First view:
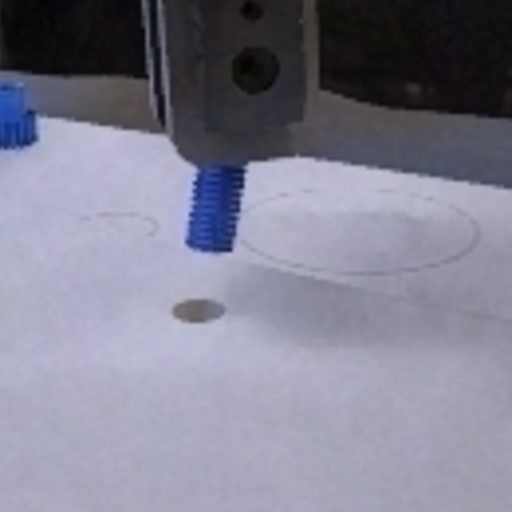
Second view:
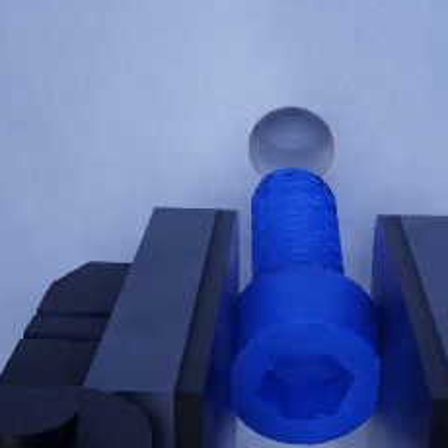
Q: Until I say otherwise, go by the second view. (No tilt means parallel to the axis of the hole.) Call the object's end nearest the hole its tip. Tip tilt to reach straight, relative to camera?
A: 10.6° away from the camera.
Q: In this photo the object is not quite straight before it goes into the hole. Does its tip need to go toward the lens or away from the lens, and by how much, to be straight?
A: Away from the lens, 10.6°
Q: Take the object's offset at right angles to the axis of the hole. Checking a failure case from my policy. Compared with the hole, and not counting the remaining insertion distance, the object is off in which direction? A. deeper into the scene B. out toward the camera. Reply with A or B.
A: A
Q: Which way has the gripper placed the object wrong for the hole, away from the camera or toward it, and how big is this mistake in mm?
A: Away from the camera, 2 mm.
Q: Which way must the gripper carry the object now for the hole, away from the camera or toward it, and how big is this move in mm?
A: Toward the camera, 2 mm.
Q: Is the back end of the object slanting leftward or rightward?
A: It slants rightward.
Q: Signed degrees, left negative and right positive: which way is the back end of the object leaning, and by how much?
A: +2.9°
